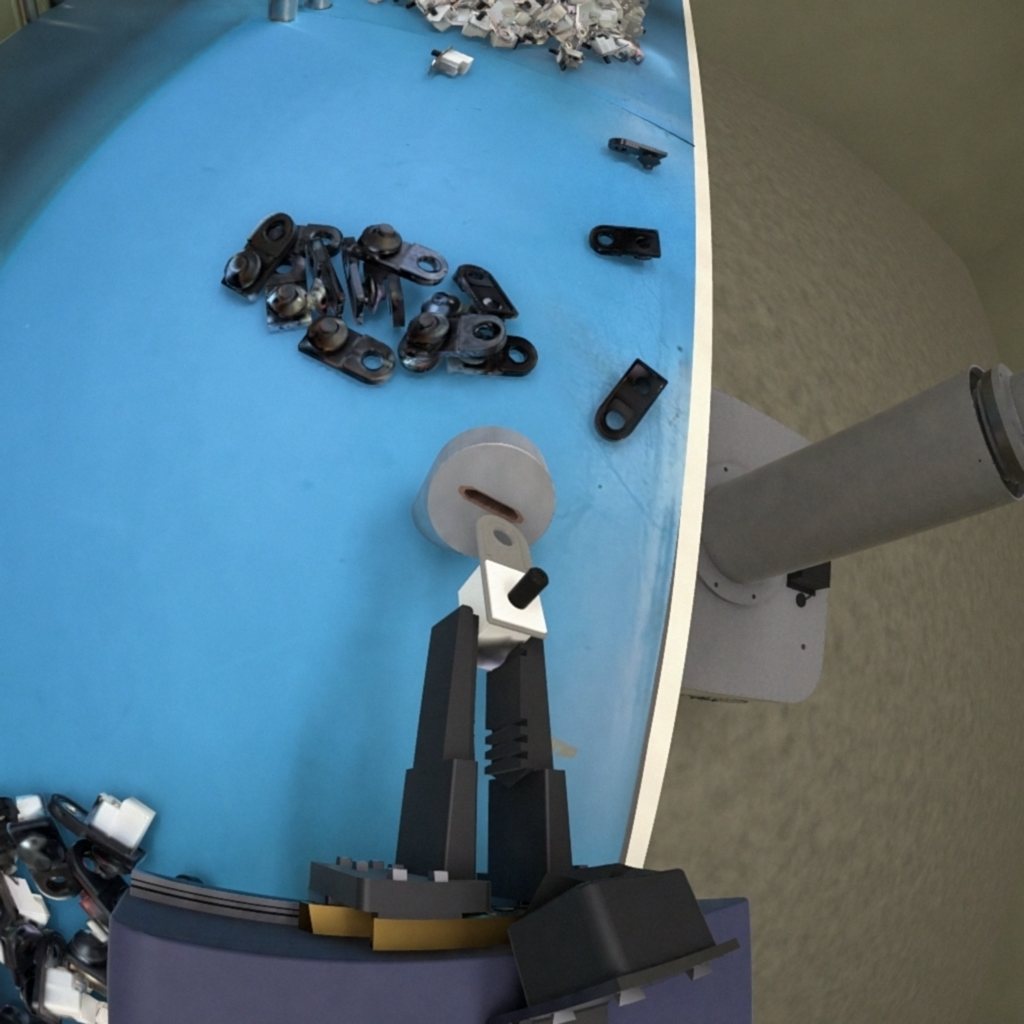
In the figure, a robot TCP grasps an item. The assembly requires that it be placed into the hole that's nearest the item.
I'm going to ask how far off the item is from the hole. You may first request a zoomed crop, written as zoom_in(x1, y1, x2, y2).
zoom_in(420, 470, 640, 690)
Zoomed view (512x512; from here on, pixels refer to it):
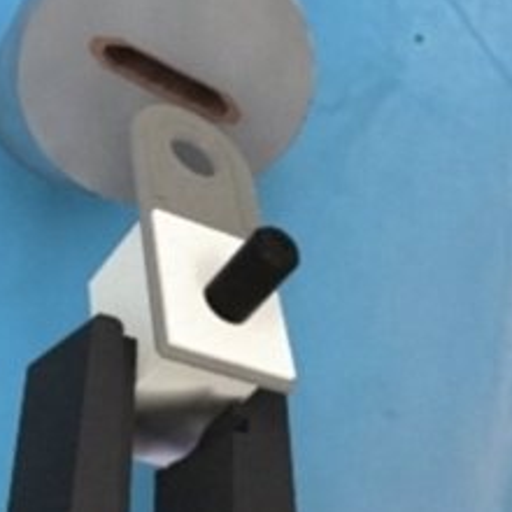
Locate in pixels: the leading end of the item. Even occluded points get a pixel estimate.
(184, 112)
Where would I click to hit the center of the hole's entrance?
(166, 81)
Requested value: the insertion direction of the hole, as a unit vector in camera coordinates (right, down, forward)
[-0.07, -0.45, 0.89]
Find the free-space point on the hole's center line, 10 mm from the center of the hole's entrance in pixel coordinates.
(169, 116)
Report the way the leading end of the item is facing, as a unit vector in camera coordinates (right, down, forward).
[-0.13, -0.64, 0.76]
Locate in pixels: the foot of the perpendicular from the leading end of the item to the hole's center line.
(168, 115)
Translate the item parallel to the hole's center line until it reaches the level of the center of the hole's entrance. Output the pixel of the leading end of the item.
(181, 78)
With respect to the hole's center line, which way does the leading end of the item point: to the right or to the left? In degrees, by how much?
Left, 2 deg
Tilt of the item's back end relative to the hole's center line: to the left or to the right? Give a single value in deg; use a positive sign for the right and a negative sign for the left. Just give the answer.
2
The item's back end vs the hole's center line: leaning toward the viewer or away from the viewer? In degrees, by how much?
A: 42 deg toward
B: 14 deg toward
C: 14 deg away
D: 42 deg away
C
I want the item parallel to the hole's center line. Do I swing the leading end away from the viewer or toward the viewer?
Away
